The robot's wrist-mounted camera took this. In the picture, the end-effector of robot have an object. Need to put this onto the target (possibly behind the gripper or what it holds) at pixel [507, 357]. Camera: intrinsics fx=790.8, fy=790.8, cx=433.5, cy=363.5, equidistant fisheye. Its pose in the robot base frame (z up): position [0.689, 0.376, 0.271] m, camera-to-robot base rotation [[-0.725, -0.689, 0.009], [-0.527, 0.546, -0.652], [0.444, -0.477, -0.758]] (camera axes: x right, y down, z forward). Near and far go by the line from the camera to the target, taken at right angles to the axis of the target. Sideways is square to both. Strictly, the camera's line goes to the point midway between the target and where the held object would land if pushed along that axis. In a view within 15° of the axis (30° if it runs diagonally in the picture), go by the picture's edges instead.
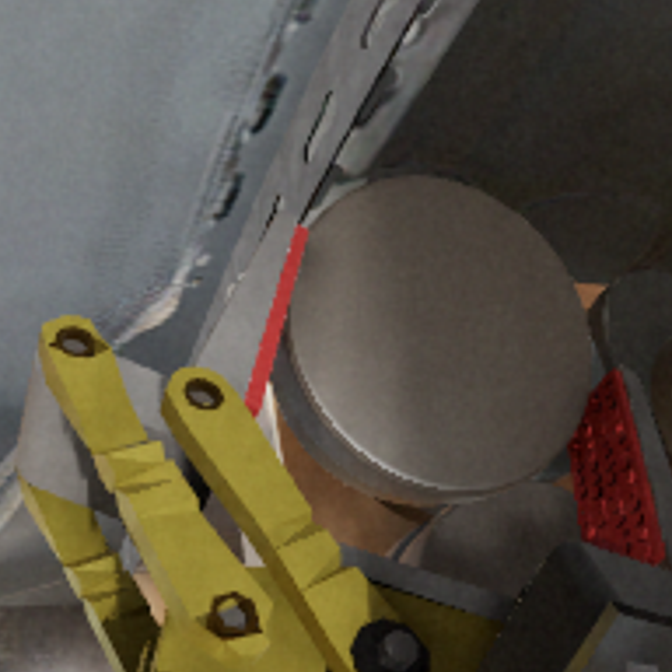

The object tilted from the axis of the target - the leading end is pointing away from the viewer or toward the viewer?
away
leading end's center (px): [411, 357]
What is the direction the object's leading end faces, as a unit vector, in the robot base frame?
[0.09, -0.18, -0.98]
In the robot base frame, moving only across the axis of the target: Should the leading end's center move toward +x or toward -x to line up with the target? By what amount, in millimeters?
-x, 19.7 mm
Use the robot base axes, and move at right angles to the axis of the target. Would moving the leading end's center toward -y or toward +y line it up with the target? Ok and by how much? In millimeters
-y, 39.1 mm
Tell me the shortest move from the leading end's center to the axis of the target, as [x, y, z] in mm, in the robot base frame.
[-19.7, -39.1, 0.0]
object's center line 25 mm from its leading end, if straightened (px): [456, 305]
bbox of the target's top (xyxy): [388, 251, 610, 477]
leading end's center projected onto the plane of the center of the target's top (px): [387, 385]
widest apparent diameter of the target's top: 254 px
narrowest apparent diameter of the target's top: 181 px
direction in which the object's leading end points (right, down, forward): [-0.41, 0.30, 0.86]
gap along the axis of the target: 15.4 mm
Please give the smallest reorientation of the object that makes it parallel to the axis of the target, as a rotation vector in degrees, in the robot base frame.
[11, 5, 0]
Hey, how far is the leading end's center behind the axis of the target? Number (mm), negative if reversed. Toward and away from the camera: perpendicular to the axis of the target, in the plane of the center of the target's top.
-39.5
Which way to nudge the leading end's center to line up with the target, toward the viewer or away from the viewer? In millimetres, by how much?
away, 39.5 mm
